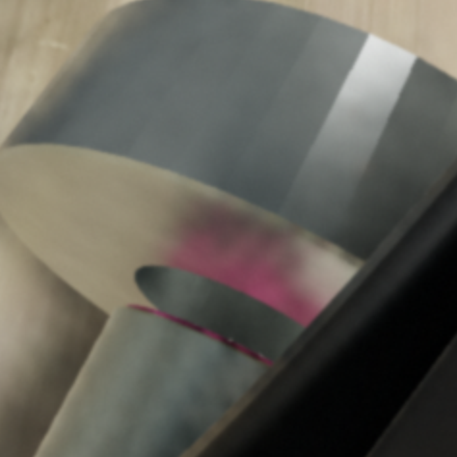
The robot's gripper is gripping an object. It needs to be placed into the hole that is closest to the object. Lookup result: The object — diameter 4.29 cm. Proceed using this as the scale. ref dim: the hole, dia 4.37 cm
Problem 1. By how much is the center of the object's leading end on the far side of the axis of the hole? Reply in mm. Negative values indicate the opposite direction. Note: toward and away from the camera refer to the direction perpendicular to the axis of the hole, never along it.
-0.3

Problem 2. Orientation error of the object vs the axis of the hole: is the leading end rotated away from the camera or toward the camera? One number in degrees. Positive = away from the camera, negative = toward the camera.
-5

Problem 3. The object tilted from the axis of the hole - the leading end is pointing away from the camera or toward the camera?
Toward

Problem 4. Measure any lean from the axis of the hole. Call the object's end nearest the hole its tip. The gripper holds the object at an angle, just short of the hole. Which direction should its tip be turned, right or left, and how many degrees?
Right, 2 degrees

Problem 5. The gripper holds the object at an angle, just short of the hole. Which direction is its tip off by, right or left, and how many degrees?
Left, 2 degrees

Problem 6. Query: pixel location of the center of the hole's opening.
[244, 334]

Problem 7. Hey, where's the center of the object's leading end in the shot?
[230, 359]

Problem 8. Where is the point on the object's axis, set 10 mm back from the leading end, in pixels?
[204, 416]

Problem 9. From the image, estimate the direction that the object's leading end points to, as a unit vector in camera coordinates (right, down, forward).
[0.42, -0.82, 0.38]

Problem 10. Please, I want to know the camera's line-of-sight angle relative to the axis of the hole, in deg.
76

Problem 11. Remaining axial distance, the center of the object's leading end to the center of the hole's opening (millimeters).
5.1 mm

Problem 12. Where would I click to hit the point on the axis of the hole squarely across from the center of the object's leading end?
[231, 360]

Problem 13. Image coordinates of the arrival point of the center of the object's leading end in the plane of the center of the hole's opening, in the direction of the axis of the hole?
[243, 333]
